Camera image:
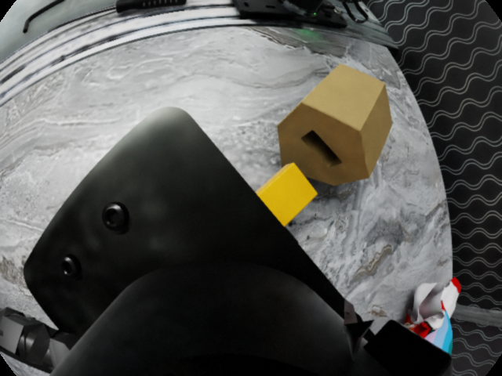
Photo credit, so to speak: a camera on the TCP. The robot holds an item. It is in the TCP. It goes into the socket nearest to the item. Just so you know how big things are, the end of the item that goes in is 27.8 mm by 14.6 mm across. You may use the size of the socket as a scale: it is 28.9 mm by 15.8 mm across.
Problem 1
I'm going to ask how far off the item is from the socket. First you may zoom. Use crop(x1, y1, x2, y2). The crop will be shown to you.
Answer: crop(270, 100, 400, 230)
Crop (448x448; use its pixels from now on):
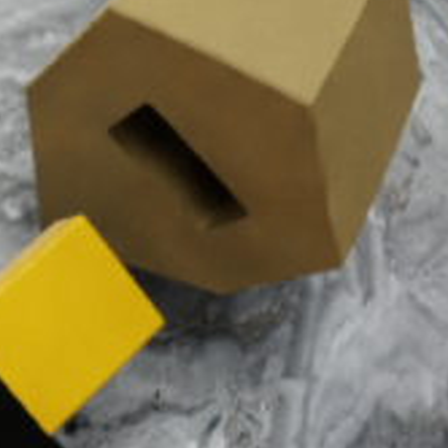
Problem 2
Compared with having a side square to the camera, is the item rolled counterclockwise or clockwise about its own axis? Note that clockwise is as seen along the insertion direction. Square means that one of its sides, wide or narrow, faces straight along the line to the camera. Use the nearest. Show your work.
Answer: Across its leading end, its midline runs from (68, 216) to (151, 322)
Square to the camera, that would run from (63, 220) to (158, 320)
So it's rolled about 15° clockwise
Answer: Clockwise
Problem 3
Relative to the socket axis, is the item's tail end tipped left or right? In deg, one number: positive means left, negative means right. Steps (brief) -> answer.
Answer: Leading end at (111, 270)
20 mm back along its center line: (40, 337)
If it were straight, that would be at (54, 345)
The difference has a component of 16.4 px left
At about 5.22 px/mm, that's 16.4 / 5.22 = 3.1 mm
Its tail end leans asin(3.1 / 20) = 9° that way, so its leading end points right
Answer: 9
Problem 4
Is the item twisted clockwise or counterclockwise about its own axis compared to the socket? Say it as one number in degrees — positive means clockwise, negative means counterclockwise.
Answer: 1
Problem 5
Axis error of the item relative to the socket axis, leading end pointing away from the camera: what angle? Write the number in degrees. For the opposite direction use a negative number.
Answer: -7
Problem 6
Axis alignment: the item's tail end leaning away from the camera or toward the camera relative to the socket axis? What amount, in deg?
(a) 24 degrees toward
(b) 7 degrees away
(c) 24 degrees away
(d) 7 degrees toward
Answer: b
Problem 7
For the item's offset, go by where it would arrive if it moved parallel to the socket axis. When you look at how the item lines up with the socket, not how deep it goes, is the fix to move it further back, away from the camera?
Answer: No
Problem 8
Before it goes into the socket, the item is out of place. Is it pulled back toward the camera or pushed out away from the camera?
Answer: Pushed out
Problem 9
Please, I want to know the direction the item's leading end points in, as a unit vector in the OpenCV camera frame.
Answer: [0.74, -0.66, 0.14]
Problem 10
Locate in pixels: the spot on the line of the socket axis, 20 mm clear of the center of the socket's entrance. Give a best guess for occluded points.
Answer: (124, 243)
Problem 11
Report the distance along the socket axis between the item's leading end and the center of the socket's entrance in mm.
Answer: 17.1 mm
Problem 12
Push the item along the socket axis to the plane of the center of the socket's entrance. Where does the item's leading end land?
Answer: (153, 212)
